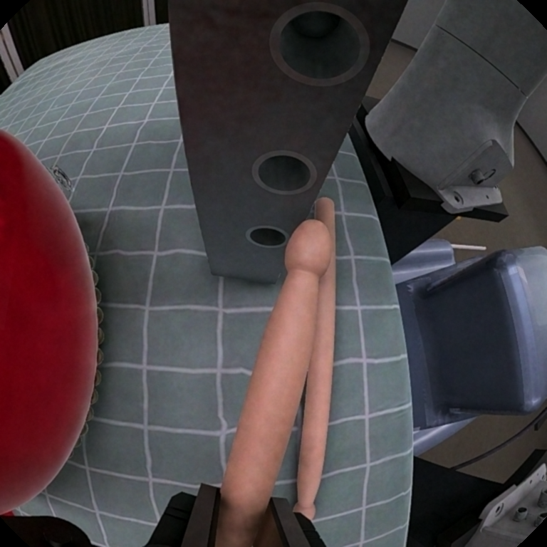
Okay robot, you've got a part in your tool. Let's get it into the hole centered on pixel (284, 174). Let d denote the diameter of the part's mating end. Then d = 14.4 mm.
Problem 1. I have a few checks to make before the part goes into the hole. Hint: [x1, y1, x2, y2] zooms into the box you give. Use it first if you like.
[190, 80, 530, 420]
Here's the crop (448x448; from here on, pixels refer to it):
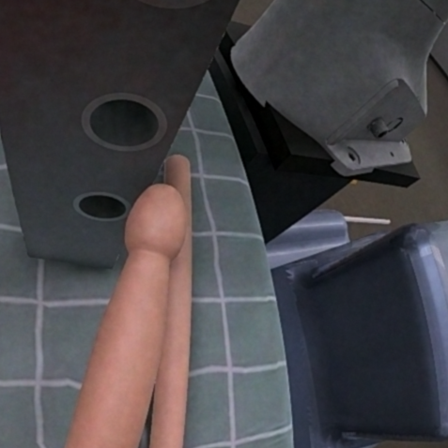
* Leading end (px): (164, 187)
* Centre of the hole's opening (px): (123, 124)
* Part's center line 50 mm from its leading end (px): (115, 394)
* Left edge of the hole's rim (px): (89, 123)
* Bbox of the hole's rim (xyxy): [89, 99, 158, 146]
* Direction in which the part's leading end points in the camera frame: [0.25, -0.93, 0.28]
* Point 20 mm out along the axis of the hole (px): (116, 198)
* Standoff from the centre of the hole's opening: 7.9 mm
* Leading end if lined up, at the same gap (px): (121, 150)
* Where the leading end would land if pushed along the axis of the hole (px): (165, 162)

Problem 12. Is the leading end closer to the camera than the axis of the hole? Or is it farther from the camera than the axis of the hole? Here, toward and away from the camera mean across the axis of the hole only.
Farther

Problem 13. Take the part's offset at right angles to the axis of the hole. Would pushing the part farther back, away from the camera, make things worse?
Yes

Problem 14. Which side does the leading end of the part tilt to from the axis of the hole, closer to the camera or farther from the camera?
Closer

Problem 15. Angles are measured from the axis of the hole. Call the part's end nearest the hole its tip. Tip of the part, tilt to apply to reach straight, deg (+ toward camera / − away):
-4°

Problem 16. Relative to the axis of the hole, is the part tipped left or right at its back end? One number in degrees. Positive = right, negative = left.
-9

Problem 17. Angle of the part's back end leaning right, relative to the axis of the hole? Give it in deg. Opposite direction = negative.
-9

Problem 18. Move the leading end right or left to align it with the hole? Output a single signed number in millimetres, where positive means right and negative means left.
-10.5
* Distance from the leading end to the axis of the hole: 17.2 mm
